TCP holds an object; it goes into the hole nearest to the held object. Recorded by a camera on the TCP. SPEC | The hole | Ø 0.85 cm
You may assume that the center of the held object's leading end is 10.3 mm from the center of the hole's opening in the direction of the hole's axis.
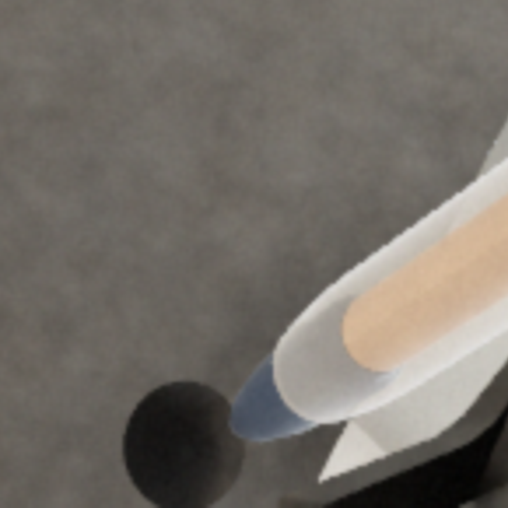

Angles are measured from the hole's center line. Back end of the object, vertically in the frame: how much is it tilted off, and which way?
6°, up

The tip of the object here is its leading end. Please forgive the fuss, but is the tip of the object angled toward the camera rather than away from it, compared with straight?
Yes

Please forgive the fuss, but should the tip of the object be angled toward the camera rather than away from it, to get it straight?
No

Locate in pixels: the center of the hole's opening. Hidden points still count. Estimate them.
[184, 446]

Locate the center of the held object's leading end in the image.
[240, 424]

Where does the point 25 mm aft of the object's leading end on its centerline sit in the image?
[429, 298]

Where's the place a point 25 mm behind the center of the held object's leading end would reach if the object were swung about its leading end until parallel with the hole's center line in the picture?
[411, 356]

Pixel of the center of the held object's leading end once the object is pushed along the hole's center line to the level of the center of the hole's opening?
[181, 448]
